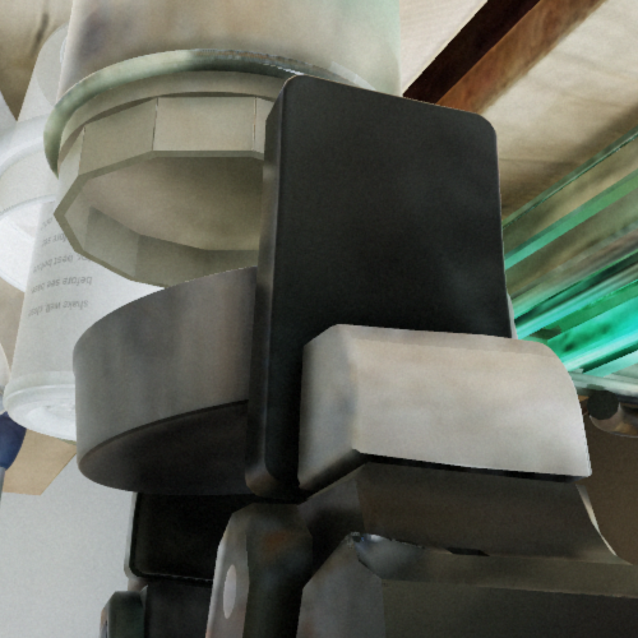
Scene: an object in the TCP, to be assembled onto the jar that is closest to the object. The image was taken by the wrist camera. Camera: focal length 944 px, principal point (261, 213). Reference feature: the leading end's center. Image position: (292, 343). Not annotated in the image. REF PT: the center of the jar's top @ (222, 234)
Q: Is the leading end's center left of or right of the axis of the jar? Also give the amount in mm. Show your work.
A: Leading end at (292, 343), jar at (222, 234)
Gap along the axis ≈ 17.6 mm
Pushed straight on, it lands at (296, 208)
Its miss has a component of 72.4 px right
Scale that way ≈ 7.81 px/mm
Offset = 72.4 / 7.81 = 9.3 mm
So: right, 9.3 mm

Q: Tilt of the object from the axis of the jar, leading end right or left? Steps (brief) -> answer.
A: Leading end at (292, 343)
10 mm back along its center line: (304, 429)
If it were straight, that would be at (290, 429)
The difference has a component of 13.8 px right
At about 9.03 px/mm, that's 13.8 / 9.03 = 1.5 mm
Its tail end leans asin(1.5 / 10) = 9° that way, so its leading end points left
So: left

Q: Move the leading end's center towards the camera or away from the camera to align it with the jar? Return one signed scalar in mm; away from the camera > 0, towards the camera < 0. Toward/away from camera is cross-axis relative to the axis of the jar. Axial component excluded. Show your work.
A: Leading end at (292, 343), jar at (222, 234)
Gap along the axis ≈ 17.6 mm
Pushed straight on, it lands at (296, 208)
Its miss has a component of 29.6 px towards the camera
Scale that way ≈ 3.53 px/mm
Offset = 29.6 / 3.53 = 8.4 mm
So: 8.4

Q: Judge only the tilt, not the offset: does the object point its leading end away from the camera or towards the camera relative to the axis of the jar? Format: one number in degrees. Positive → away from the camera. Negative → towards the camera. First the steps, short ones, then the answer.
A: If it were straight, the object would be seen about 70° from end-on
It's seen about 72° from end-on
Its tail end leans 72 - 70 = 2° away from the camera, so its leading end points towards the camera
So: -2
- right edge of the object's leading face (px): (504, 322)
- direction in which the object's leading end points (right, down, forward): [-0.11, -0.89, 0.43]
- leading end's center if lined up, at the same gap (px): (214, 362)
